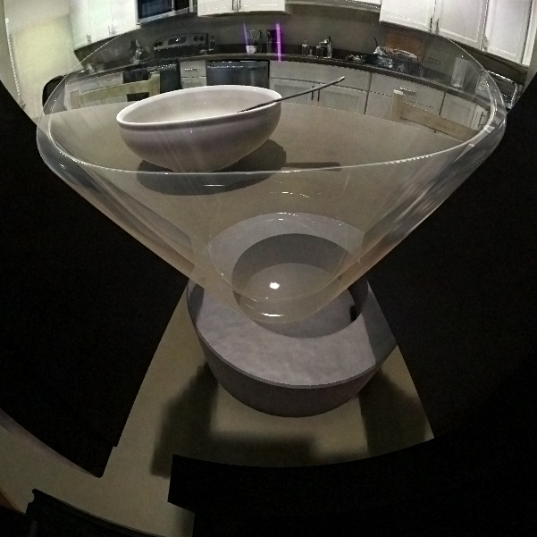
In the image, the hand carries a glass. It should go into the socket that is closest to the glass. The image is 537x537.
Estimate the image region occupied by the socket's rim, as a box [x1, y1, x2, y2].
[231, 233, 368, 337]
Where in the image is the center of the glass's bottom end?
(278, 261)
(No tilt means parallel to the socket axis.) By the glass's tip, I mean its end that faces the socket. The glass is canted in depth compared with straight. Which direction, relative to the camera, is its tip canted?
Away from the camera
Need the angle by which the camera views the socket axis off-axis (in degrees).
42
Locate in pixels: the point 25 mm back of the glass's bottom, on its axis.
(276, 224)
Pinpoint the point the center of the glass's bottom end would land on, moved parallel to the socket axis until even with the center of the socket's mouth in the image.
(277, 277)
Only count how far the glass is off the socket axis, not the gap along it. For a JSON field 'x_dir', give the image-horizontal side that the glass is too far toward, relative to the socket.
left
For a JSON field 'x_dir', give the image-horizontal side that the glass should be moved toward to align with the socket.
right
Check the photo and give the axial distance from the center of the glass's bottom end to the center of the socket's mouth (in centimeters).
0.90
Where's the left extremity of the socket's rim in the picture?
(232, 270)
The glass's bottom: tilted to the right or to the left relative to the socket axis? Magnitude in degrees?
1° right
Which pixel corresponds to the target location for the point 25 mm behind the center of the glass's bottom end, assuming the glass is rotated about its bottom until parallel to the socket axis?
(281, 207)
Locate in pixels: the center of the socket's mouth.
(301, 277)
